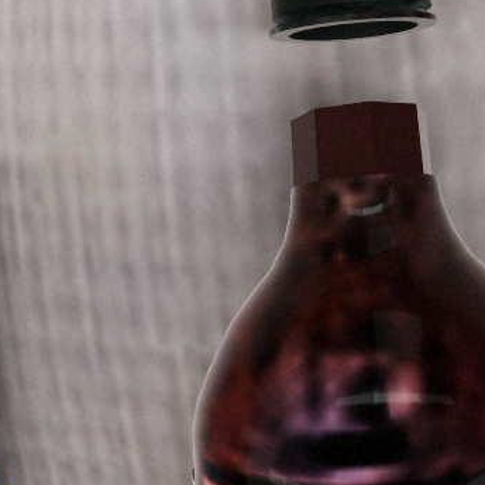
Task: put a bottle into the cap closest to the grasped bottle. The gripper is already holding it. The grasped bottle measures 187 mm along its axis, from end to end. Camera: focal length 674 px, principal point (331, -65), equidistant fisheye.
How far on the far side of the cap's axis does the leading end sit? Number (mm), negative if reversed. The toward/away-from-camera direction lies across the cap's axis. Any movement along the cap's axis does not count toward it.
1.8

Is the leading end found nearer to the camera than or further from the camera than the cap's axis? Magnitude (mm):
further, 1.8 mm

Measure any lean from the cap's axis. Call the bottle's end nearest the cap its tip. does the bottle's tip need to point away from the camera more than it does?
no

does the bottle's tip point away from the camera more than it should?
yes
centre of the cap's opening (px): (353, 31)
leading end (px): (359, 117)
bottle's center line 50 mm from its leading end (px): (381, 400)
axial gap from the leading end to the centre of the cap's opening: 15.2 mm
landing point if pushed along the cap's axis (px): (351, 32)
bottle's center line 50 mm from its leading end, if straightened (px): (382, 381)
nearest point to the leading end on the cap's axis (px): (361, 117)
